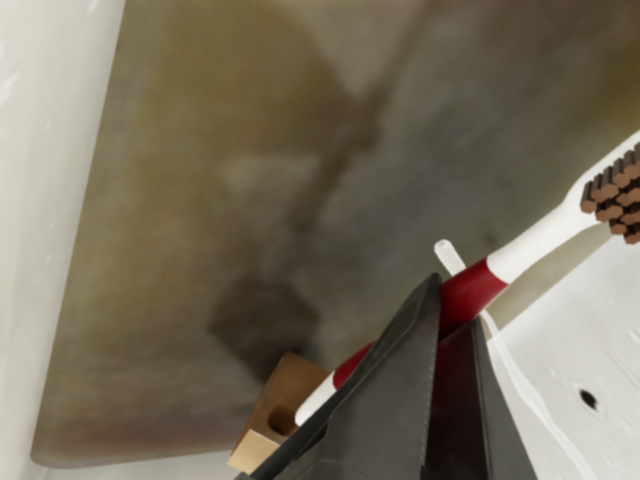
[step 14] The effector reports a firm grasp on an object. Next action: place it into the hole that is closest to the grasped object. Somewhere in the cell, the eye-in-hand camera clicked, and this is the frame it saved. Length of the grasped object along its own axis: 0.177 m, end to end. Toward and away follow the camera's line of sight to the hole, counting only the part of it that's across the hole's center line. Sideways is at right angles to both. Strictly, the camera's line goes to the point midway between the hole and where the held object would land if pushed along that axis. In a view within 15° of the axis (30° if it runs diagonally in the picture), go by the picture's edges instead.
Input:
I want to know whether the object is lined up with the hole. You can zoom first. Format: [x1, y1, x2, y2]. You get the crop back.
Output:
[230, 370, 330, 470]
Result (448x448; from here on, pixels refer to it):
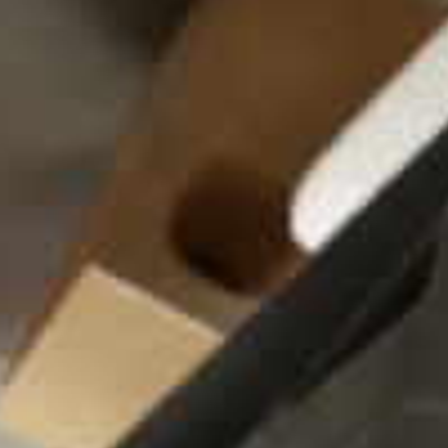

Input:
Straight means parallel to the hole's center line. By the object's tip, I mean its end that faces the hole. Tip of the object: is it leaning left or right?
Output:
Left.

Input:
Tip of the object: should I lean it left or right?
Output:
Right.

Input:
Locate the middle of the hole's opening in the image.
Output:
(238, 227)

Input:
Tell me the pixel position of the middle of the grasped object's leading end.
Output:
(307, 233)

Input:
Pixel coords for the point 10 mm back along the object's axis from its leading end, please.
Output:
(361, 192)

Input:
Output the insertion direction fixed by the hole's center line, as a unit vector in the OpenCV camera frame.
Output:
[-0.38, 0.66, 0.65]

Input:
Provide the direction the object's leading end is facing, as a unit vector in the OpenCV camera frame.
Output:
[-0.51, 0.58, 0.63]

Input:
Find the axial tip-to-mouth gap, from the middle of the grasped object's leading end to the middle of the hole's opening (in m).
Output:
0.0058 m

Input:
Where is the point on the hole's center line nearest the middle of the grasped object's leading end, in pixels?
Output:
(259, 200)

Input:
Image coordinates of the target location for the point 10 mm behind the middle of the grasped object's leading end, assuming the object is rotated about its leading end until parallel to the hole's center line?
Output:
(346, 185)

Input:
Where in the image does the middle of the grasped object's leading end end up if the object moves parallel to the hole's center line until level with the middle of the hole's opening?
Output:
(285, 259)
